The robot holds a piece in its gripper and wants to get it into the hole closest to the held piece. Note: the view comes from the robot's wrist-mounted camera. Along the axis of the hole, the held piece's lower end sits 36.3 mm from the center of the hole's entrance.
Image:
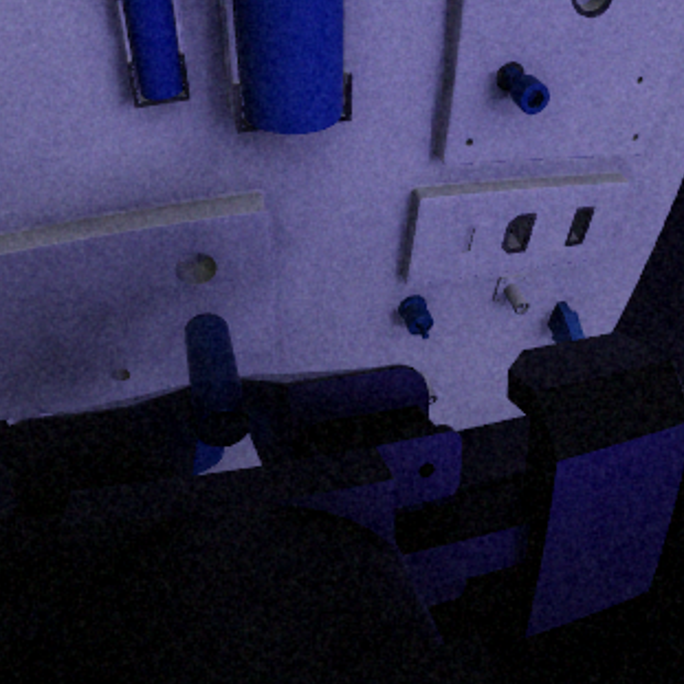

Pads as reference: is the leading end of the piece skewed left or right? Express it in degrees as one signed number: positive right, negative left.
-2
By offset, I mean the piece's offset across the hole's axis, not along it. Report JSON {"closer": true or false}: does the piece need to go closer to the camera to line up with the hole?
{"closer": false}
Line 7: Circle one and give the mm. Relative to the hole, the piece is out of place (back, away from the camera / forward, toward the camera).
Forward, toward the camera, 2.3 mm
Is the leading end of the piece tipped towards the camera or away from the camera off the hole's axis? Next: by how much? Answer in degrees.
11° away
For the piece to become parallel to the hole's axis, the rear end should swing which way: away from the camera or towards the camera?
away
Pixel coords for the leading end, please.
(206, 331)
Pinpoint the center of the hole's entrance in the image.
(195, 269)
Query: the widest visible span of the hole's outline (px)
42
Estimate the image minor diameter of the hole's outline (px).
31
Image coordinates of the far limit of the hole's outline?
(198, 285)
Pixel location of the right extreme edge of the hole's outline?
(216, 266)
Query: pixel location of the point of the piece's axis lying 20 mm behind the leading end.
(212, 366)
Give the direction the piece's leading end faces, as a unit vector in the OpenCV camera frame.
[-0.13, -0.58, 0.80]
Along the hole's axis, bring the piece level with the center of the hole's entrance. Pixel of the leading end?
(197, 265)
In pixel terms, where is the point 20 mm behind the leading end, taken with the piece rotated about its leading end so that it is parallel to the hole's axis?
(212, 374)
